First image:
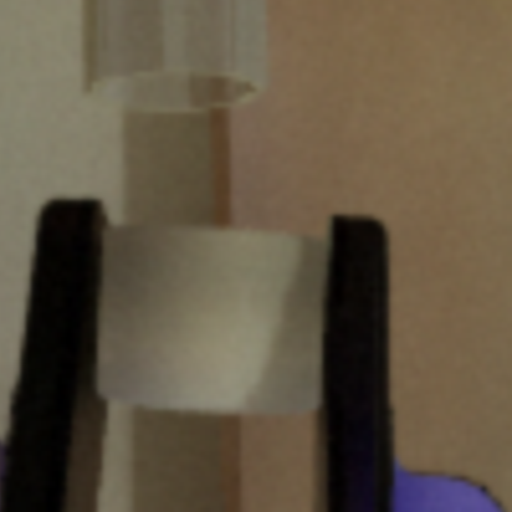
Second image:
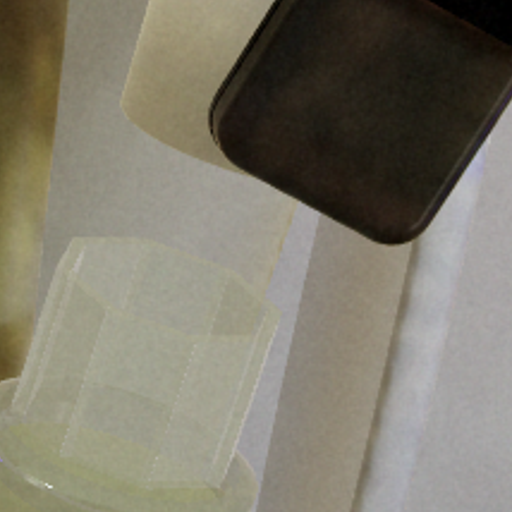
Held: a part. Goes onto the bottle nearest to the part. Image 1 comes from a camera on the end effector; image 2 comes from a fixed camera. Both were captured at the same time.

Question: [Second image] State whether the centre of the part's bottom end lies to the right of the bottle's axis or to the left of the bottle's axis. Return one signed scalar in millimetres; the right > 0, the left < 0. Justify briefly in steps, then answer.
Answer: Leading end at [265, 141], bottle at [170, 289]
Gap along the axis ≈ 18.4 mm
Pushed straight on, it lands at [207, 316]
Its miss has a component of 43.7 px to the right
Scale that way ≈ 10.65 px/mm
Offset = 43.7 / 10.65 = 4.1 mm
So: 4.1

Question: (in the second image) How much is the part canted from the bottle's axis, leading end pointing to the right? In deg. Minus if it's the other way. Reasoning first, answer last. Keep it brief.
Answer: Leading end at [265, 141]
10 mm back along its center line: [293, 40]
If it were straight, that would be at [298, 44]
The difference has a component of 5.8 px to the left
At about 10.92 px/mm, that's 5.8 / 10.92 = 0.5 mm
Its rear end leans asin(0.5 / 10) = 3° that way, so its leading end points to the right
So: 3

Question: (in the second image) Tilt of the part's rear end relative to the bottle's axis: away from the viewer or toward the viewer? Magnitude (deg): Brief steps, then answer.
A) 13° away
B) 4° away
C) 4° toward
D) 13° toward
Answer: If it were straight, the part would be seen about 71° from end-on
It's seen about 75° from end-on
Its rear end leans 75 - 71 = 4° away from the viewer, so its leading end points toward the viewer
So: B

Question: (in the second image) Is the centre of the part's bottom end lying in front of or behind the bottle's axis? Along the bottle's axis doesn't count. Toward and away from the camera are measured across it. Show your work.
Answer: The second image: leading end at [265, 141], bottle at [170, 289]
The first image: leading end at [218, 237], bottle at [176, 92]
Let g be the gap along the axis, d the offset away from the second image's camera, and s the offset to the right in the second image
s ≈ 4.1 mm
In the second image it looks 15.8 mm out along the axis: 0.93 g + 0.36 d = 15.8
In the first image it looks 4.5 mm across the axis (right is positive): -0.98 d + 0.21 s = 4.5
Solving: g = 18.4 mm, d = -3.7 mm
So: In front

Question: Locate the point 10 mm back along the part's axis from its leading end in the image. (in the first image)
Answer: [213, 323]

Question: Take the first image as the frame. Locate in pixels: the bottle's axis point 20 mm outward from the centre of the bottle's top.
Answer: [180, 254]

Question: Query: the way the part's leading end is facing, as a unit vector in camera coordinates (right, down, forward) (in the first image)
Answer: [0.06, -0.99, 0.14]

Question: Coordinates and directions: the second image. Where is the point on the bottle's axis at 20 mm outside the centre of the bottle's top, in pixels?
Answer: [233, 100]

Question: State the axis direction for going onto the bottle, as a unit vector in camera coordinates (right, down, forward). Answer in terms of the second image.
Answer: [-0.26, 0.90, 0.34]

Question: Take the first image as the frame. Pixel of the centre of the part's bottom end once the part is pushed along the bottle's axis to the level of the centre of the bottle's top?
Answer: [213, 84]
